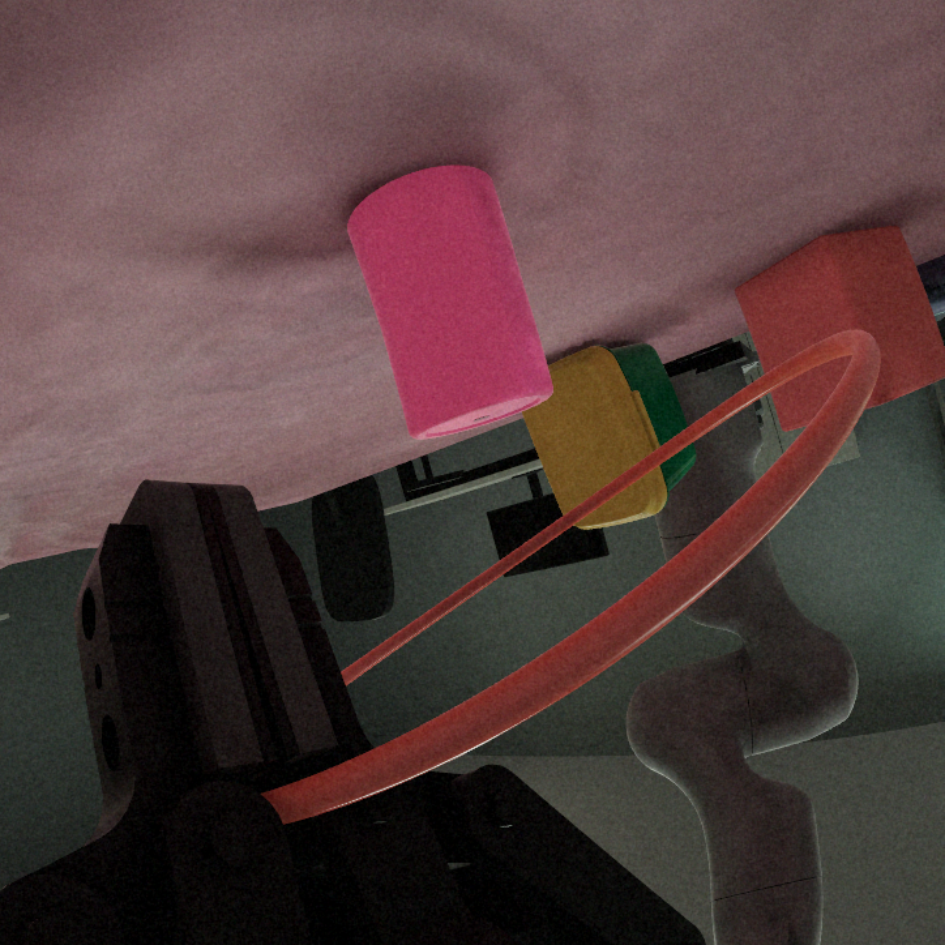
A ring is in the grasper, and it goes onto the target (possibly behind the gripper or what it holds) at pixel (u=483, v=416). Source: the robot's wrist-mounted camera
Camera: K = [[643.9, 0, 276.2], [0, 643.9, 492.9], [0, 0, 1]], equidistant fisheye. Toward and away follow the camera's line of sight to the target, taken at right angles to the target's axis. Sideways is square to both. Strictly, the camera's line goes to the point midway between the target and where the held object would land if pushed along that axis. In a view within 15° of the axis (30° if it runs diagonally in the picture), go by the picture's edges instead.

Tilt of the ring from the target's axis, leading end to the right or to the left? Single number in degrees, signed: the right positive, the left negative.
-19

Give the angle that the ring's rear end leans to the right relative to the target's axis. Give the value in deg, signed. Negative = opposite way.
19

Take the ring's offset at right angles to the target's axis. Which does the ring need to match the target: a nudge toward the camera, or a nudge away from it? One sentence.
It needs a nudge toward the camera.

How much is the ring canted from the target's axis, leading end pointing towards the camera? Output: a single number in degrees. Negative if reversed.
-2

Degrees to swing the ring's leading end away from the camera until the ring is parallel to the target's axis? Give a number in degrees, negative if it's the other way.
-2
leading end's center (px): (525,568)
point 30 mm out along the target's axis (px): (529,577)
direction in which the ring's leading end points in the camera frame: [-0.53, -0.82, 0.22]
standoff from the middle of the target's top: 28.8 mm
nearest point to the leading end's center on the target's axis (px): (527,570)
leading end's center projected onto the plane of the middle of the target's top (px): (482,419)
